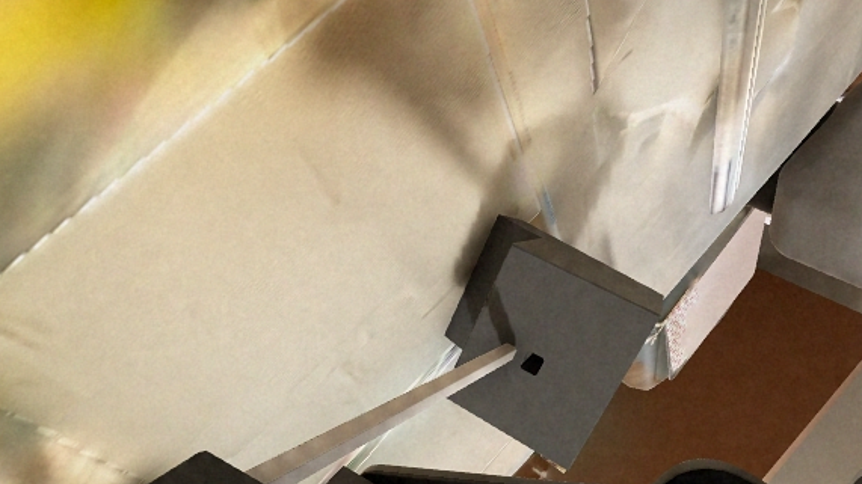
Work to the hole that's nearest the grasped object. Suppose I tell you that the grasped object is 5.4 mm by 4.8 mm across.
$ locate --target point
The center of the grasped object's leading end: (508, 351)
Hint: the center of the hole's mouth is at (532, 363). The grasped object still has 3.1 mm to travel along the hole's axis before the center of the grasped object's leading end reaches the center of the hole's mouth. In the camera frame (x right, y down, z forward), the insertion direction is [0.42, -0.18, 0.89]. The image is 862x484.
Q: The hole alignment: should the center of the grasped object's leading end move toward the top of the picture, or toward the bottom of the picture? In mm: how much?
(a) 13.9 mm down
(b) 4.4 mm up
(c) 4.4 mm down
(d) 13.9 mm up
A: c
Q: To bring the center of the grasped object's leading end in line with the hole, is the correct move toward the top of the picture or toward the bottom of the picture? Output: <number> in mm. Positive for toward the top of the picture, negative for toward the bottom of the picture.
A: -4.4
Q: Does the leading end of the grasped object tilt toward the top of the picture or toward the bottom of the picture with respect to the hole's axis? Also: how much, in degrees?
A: down, 1°
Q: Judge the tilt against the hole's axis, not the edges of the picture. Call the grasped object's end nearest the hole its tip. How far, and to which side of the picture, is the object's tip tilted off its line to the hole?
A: 5° to the right
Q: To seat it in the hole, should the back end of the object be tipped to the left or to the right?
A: right
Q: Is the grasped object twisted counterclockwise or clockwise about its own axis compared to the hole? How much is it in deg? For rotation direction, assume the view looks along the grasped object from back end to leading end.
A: 0°
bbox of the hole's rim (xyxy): [519, 350, 545, 376]
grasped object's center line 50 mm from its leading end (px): (449, 383)
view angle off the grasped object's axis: 23°
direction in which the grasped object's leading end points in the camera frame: [0.49, -0.15, 0.86]
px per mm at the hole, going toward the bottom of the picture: 2.6
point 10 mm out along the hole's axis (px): (525, 370)
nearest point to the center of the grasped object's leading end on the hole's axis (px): (530, 365)
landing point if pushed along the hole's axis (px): (510, 349)
